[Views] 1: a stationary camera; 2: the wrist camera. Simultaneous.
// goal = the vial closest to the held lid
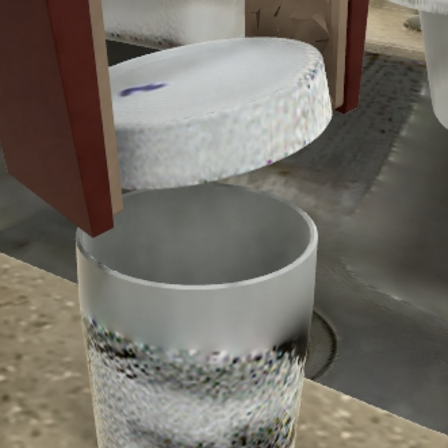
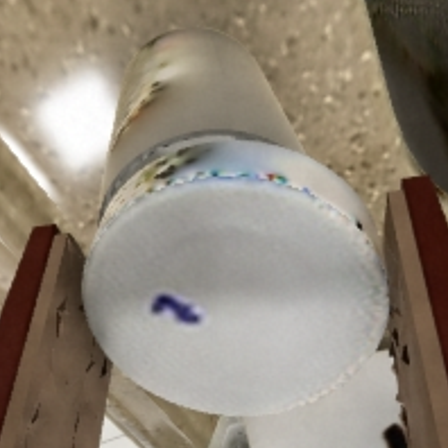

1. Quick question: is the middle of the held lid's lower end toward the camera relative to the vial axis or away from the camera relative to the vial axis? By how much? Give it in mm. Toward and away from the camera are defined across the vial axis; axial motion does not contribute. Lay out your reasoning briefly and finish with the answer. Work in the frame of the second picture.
The second picture: leading end at x=236, y=274, vial at x=213, y=234
The first picture: leading end at x=200, y=133, vial at x=198, y=227
Let g be the gap along the axis, d the offset away from the second picture's camera, and s the offset to the right in the second picture
s ≈ 2.7 mm
In the second picture it looks 6.4 mm out along the axis: 0.61 g + 0.79 d - 0.02 s = 6.4
In the first picture it looks 15.0 mm out along the axis: 0.9 g - 0.35 d + 0.25 s = 15.0
Solving: g = 14.7 mm, d = -3.2 mm
Final answer: 3.2 mm toward

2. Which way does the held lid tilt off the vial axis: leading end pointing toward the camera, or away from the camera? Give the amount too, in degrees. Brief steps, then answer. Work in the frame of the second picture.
Leading end at x=236, y=274
10 mm back along its center line: x=232, y=316
If it were straight, that would be at x=245, y=321
The difference has a component of 6.0 px toward the camera
At about 5.02 px/mm, that's 6.0 / 5.02 = 1.2 mm
Its tail end leans asin(1.2 / 10) = 7° that way, so its leading end points away from the camera
Final answer: 7° away

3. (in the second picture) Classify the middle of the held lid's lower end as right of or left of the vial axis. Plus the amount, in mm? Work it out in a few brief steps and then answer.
Leading end at x=236, y=274, vial at x=213, y=234
Gap along the axis ≈ 14.6 mm
Pushed straight on, it lands at x=226, y=217
Its miss has a component of 15.9 px right
Scale that way ≈ 5.89 px/mm
Offset = 15.9 / 5.89 = 2.7 mm
Final answer: 2.7 mm right
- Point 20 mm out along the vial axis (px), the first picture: x=198, y=110
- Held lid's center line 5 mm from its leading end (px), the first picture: x=194, y=104
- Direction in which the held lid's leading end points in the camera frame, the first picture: [0.17, 0.92, 0.35]
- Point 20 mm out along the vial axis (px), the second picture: x=225, y=316
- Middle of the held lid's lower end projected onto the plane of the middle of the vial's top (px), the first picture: x=199, y=216

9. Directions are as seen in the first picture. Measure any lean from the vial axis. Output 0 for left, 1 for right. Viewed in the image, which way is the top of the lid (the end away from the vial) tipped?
0
